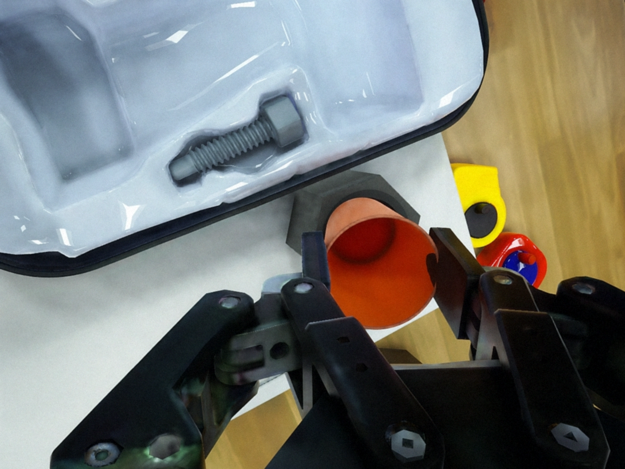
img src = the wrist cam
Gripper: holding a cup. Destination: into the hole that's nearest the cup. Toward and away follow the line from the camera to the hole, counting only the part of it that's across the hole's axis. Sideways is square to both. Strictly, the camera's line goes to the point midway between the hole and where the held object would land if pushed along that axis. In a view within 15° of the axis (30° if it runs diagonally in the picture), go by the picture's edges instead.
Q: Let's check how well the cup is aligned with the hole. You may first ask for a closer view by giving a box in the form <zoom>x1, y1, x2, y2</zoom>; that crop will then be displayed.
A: <zoom>290, 170, 510, 390</zoom>
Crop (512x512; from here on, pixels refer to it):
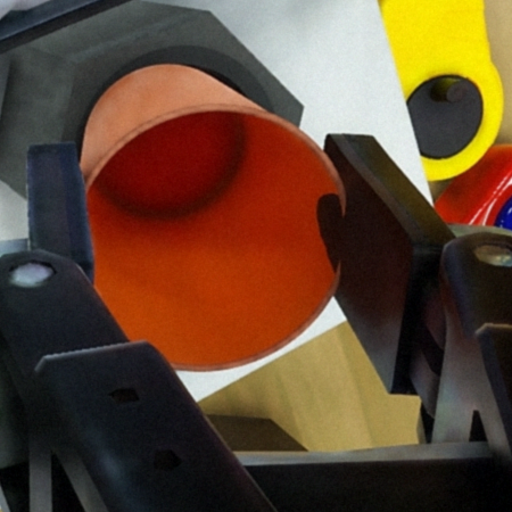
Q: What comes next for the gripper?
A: Tilt the cup's back end 11.6° up in the image and 11.5° away from the camera, pivoting on its leading end. Shift the cup 1.7 mm down in the image and 7.7 mm away from the camera. Then push it straight in.
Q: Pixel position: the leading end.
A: (163, 141)
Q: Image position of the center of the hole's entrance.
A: (178, 158)
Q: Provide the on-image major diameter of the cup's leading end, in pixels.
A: 162 px
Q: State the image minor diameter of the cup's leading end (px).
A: 152 px
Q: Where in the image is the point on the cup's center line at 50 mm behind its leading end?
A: (210, 238)
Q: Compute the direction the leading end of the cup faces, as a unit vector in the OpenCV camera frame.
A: [-0.04, -0.29, 0.96]
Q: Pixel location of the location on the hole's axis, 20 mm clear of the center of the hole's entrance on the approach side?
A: (224, 179)
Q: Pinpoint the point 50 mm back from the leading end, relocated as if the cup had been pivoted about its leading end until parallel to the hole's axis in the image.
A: (300, 201)
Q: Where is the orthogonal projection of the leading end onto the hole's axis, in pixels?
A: (193, 164)
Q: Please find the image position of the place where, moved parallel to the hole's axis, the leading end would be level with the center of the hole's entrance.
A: (149, 135)
